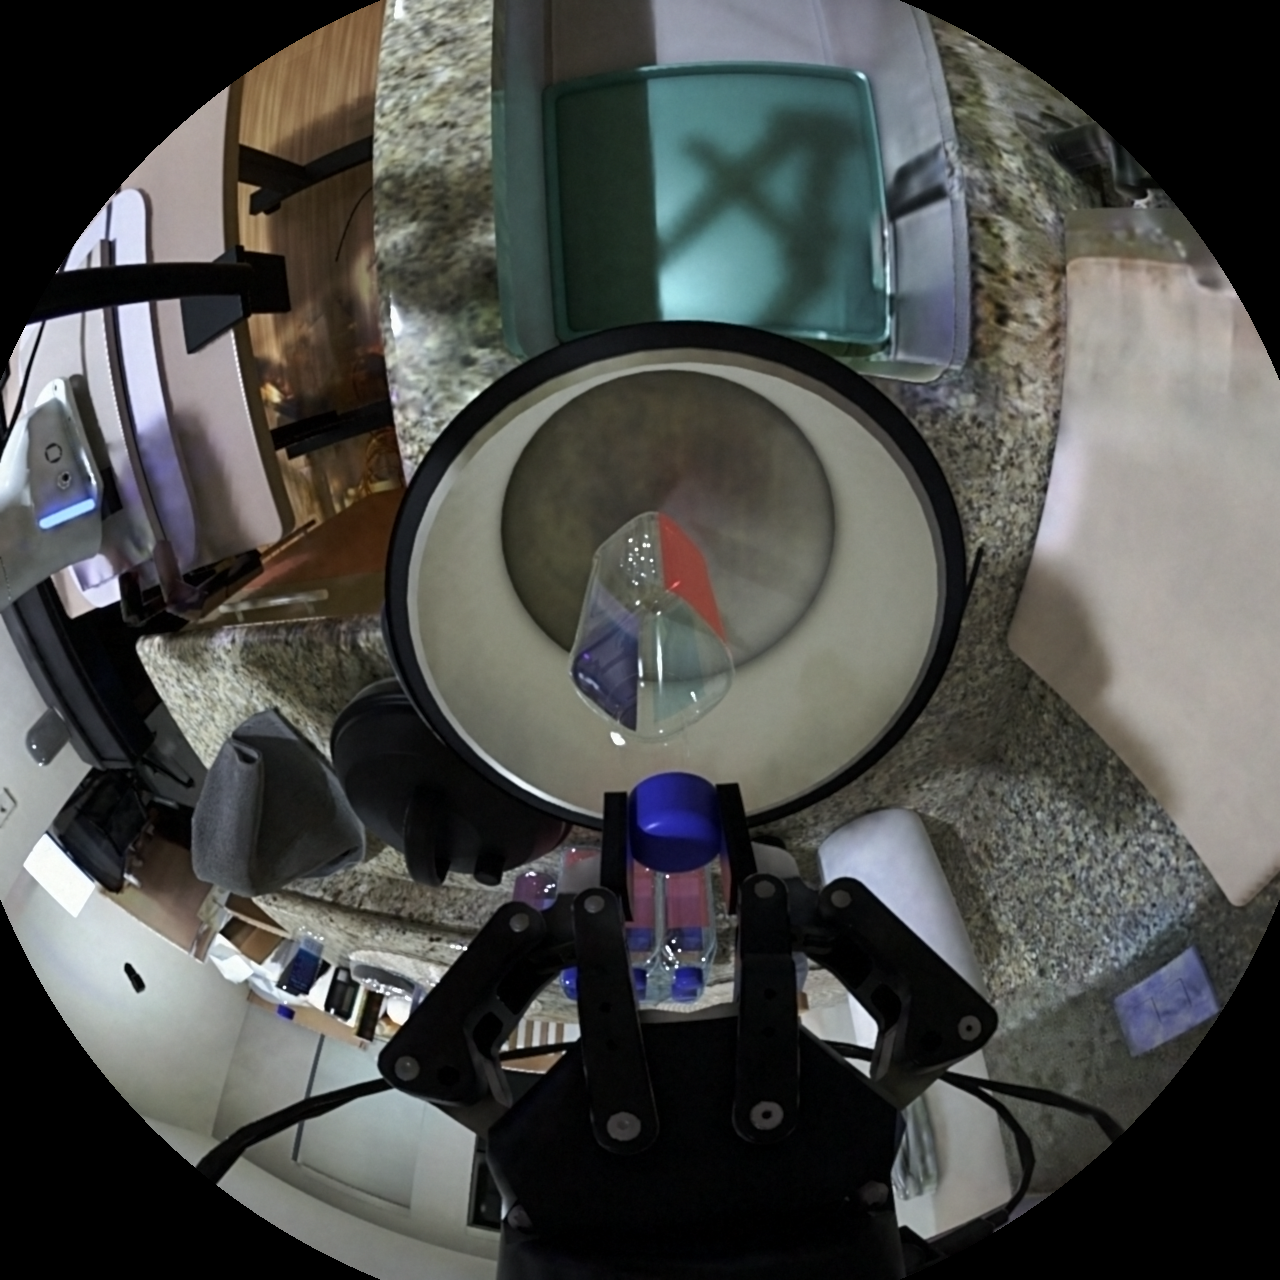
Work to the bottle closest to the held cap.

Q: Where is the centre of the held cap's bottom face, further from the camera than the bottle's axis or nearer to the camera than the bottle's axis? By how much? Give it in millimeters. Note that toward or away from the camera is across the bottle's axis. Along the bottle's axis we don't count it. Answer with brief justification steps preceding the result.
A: Leading end at [673, 804], bottle at [653, 755]
Gap along the axis ≈ 16.7 mm
Pushed straight on, it lands at [671, 768]
Its miss has a component of 14.1 px further from the camera
Scale that way ≈ 1.89 px/mm
Offset = 14.1 / 1.89 = 7.5 mm
Final answer: Further, 7.5 mm
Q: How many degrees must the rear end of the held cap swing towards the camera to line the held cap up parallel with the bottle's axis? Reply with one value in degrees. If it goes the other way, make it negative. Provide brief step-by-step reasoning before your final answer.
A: If it were straight, the held cap would be seen about 53° from end-on
It's seen about 47° from end-on
Its rear end leans 53 - 47 = 6° nearer to the camera, so its leading end points further from the camera
Final answer: -6
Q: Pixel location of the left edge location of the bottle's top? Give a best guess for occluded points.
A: [616, 756]
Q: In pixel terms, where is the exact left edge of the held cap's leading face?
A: [627, 806]
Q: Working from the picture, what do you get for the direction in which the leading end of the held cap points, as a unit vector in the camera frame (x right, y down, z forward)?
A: [0.02, -0.46, 0.89]
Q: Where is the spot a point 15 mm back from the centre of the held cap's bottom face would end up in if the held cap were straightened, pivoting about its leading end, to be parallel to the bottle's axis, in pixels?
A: [675, 841]
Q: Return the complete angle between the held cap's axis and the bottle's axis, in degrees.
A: 6 degrees
